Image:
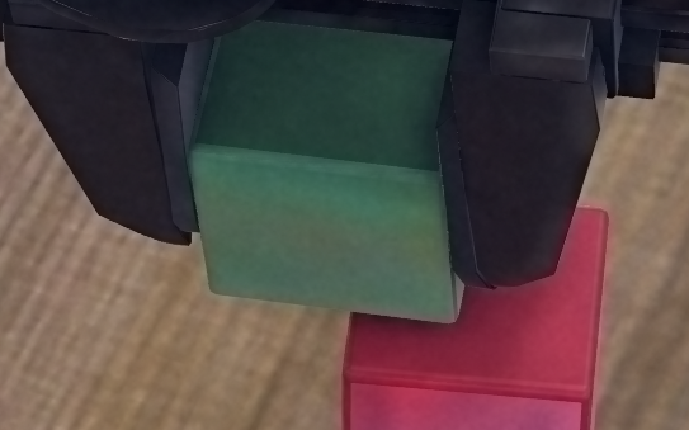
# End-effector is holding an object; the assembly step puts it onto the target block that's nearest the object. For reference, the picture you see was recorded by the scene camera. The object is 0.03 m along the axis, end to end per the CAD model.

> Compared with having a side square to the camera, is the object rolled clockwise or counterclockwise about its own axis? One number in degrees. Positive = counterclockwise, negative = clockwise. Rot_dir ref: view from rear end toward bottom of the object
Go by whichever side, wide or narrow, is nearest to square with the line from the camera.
-16

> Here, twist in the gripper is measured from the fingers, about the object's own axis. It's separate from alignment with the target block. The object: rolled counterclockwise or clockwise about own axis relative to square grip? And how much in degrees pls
Clockwise, 1°

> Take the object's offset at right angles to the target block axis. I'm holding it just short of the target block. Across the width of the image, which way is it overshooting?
To the left.

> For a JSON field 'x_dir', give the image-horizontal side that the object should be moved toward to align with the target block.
right

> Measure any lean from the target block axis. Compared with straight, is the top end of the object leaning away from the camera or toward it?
Toward

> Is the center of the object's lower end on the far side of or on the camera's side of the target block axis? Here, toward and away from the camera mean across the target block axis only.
Far side

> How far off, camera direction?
5 mm too far from the camera.

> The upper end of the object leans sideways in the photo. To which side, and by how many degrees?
Left, 4°

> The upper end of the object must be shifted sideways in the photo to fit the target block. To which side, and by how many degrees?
Right, 4°

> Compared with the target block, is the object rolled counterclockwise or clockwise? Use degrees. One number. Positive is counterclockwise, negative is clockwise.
-5

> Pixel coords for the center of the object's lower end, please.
(355, 208)

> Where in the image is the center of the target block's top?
(477, 287)

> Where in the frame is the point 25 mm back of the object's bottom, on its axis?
(341, 84)

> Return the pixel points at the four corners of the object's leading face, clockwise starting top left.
(257, 93), (500, 121), (457, 329), (207, 297)

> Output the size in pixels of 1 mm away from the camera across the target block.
6.6

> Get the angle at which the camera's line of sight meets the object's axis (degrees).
34°

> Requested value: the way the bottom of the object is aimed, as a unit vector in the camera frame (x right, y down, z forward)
[0.10, 0.55, 0.83]

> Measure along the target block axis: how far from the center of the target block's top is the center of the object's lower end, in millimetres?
8 mm

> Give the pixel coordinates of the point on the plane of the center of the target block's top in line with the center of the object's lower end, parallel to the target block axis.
(354, 251)

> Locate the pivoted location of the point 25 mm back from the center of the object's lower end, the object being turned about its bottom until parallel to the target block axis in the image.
(355, 65)

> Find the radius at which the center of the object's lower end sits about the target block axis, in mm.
15 mm
